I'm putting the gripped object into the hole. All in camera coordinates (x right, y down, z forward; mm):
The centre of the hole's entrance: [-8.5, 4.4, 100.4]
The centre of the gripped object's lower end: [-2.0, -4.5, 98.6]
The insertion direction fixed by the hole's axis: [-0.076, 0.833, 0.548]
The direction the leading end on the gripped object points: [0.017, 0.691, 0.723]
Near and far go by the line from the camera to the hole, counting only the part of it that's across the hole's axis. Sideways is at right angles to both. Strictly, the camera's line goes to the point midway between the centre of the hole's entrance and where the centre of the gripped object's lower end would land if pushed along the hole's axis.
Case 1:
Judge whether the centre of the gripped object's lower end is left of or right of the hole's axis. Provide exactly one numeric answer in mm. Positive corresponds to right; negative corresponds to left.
5.9
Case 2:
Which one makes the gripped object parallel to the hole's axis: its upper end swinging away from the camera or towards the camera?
Away
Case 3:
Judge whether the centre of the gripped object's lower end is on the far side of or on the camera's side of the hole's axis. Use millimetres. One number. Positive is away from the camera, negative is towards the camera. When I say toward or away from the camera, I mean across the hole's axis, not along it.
3.4
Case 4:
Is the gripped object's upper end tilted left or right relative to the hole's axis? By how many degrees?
5° left
